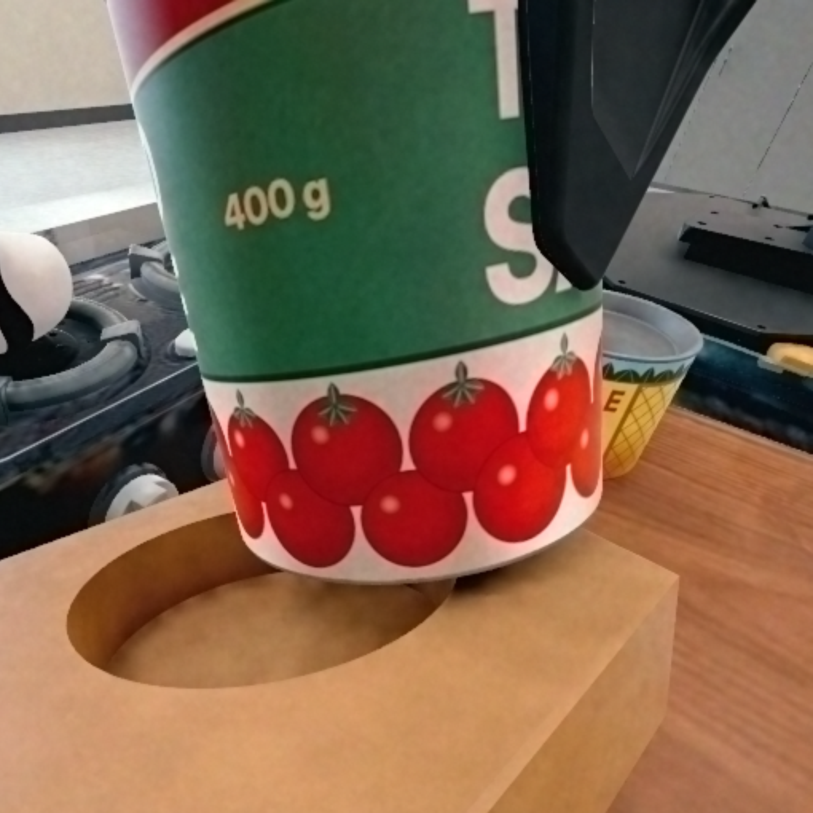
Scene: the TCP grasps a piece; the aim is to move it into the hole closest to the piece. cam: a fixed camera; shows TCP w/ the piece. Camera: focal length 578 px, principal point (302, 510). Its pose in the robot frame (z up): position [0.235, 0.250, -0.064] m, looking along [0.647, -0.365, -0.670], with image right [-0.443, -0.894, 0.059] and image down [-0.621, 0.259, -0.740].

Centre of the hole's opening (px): (263, 567)
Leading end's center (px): (409, 496)
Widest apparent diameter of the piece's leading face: 360 px
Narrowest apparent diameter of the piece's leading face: 139 px
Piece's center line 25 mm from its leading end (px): (392, 363)
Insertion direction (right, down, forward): [0.13, 0.93, 0.34]
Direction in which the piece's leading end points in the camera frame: [0.19, 0.91, 0.37]
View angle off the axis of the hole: 65 degrees
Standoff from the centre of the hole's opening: 0.0065 m
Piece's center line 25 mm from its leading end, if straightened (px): (399, 361)
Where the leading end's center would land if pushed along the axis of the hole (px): (411, 528)
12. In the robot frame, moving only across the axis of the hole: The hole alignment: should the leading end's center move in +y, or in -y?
+y
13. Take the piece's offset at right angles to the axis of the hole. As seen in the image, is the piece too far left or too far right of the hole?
Too far right
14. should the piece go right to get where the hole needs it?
no
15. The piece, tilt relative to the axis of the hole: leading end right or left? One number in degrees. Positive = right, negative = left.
+3
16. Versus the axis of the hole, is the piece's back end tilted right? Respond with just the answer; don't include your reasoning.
No
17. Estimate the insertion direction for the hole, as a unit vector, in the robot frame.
[-0.42, 0.00, -0.91]
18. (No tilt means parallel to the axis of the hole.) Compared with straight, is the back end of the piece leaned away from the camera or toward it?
Toward the camera
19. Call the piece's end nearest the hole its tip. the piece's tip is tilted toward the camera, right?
no
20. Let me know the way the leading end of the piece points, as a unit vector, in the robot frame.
[-0.41, -0.07, -0.91]
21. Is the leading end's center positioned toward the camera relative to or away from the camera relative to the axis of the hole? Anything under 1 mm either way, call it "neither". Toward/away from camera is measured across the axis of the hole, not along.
Away
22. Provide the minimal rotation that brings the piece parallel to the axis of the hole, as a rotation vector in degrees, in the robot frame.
[4, 1, -2]
